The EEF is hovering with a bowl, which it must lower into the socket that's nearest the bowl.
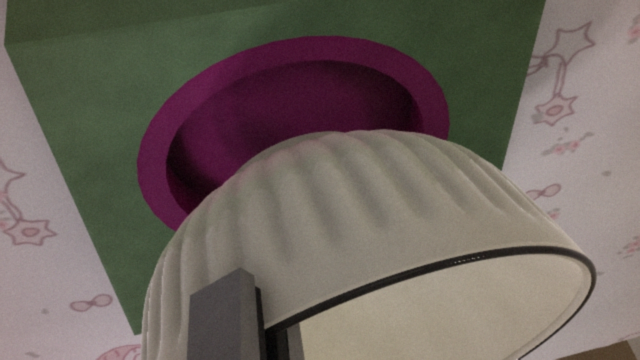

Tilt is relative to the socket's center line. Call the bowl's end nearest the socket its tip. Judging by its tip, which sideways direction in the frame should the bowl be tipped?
Right
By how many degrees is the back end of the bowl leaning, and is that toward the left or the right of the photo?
6°, toward the right.
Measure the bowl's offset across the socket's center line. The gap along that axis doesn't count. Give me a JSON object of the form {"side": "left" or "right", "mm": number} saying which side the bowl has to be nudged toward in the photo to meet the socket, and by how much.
{"side": "right", "mm": 1}
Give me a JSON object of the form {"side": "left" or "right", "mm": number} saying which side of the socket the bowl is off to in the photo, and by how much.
{"side": "left", "mm": 1}
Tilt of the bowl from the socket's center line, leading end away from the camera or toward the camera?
Toward
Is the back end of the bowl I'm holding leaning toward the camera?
No.
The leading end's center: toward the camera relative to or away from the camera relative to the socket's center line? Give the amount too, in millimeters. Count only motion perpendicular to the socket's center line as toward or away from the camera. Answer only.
1 mm away
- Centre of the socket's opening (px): (298, 160)
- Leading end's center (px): (298, 181)
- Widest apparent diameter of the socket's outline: 263 px
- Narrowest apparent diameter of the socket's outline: 171 px
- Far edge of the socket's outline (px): (317, 232)
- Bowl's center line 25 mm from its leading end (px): (327, 253)
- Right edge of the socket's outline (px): (424, 127)
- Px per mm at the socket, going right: 3.3
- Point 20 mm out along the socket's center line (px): (312, 212)
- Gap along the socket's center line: 7 mm
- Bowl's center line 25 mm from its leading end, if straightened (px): (316, 249)
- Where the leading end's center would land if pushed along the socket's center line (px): (294, 163)
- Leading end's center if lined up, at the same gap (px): (303, 178)
